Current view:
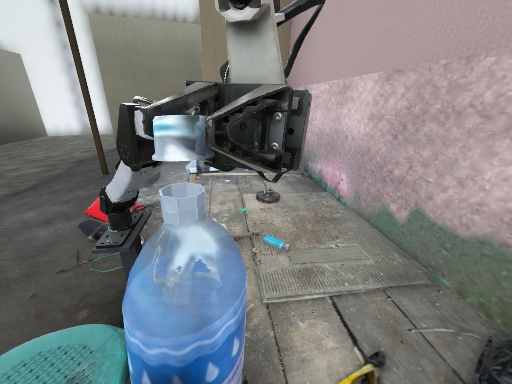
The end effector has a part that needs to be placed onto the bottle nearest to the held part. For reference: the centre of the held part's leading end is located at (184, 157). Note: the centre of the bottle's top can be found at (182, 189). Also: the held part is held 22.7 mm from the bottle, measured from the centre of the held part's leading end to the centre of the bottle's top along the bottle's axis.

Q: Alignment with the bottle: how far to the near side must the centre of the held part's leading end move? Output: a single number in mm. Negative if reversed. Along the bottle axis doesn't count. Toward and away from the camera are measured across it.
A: -9.1

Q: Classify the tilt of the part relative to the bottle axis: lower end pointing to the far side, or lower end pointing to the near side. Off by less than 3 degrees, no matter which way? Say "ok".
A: Near side
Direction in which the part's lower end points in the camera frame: [0.02, 0.96, 0.27]
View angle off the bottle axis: 69 degrees
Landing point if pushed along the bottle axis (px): (188, 194)
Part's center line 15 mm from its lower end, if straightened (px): (182, 129)
